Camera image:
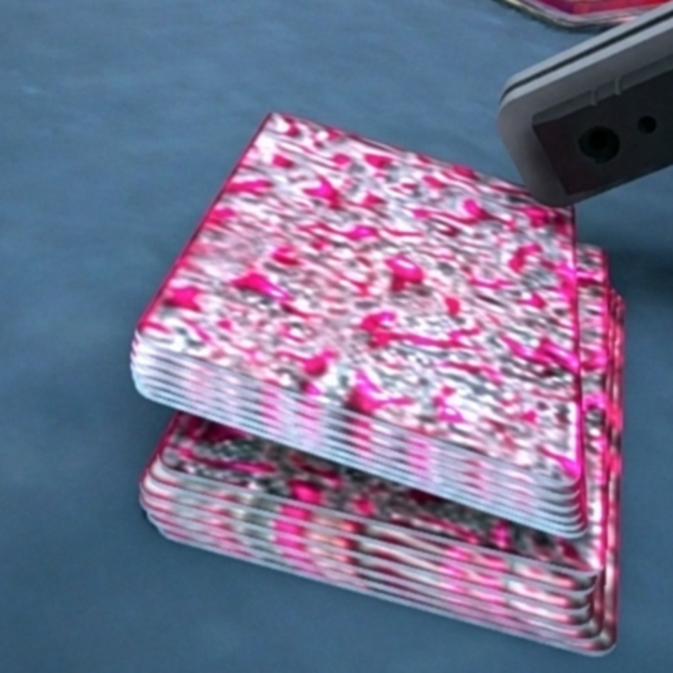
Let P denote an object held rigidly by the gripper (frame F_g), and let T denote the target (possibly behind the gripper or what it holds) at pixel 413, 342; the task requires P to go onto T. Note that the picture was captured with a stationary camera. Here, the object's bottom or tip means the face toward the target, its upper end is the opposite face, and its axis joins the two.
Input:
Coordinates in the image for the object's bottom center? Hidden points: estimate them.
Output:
(389, 297)
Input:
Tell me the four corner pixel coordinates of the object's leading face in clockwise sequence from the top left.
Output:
(263, 140), (573, 233), (586, 545), (123, 390)
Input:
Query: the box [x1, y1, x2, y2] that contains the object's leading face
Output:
[123, 140, 586, 545]
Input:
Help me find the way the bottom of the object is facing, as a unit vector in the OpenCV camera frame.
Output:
[-0.20, 0.84, 0.50]
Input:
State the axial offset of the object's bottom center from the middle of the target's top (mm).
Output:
7.5
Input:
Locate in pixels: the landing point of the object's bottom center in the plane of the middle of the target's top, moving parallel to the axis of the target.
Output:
(382, 338)
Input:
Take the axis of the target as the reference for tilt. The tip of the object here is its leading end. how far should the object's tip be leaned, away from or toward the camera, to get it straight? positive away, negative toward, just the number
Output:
+2°
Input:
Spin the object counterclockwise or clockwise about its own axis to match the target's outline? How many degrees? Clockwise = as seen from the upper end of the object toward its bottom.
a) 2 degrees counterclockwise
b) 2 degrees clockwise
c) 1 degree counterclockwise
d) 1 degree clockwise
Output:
b
